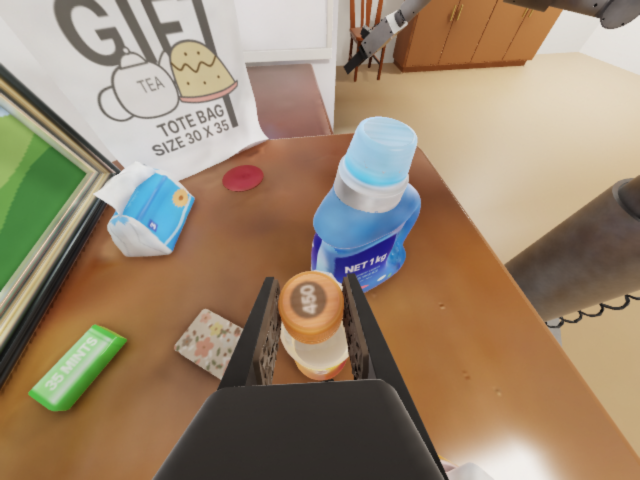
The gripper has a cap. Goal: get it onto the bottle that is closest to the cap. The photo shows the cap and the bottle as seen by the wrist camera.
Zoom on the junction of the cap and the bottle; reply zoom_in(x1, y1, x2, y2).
zoom_in(230, 220, 410, 400)
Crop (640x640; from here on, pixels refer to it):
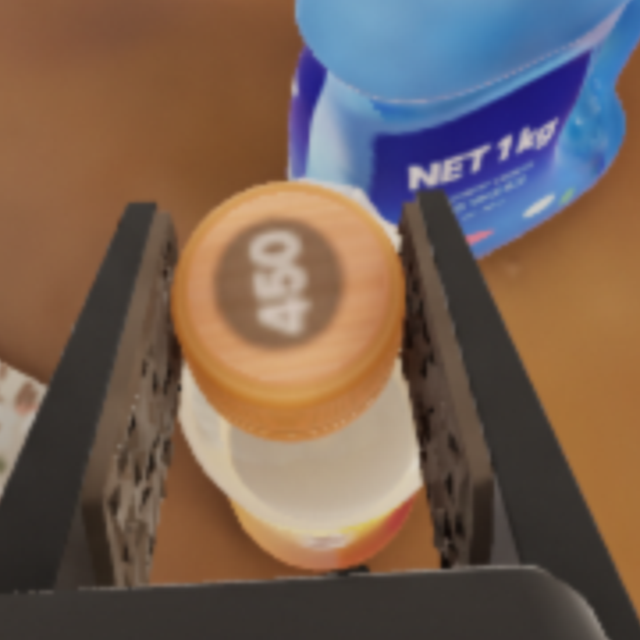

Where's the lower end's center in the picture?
[293, 327]

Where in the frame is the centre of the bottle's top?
[315, 248]

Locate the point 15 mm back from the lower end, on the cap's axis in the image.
[288, 291]

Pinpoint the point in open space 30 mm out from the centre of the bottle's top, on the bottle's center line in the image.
[312, 159]

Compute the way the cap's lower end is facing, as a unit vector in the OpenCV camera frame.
[0.01, 0.59, 0.80]

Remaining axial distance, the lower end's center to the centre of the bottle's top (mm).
4 mm

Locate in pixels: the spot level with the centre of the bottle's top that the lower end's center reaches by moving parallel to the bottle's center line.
[294, 336]

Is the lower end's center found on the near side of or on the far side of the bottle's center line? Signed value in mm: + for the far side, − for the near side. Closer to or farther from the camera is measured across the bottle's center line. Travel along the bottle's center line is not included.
-14

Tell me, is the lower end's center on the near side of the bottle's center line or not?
yes

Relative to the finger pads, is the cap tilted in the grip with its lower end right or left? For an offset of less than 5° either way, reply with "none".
none

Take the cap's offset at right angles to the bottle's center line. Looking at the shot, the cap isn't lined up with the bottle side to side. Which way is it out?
Left

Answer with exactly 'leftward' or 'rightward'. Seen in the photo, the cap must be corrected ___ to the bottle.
rightward
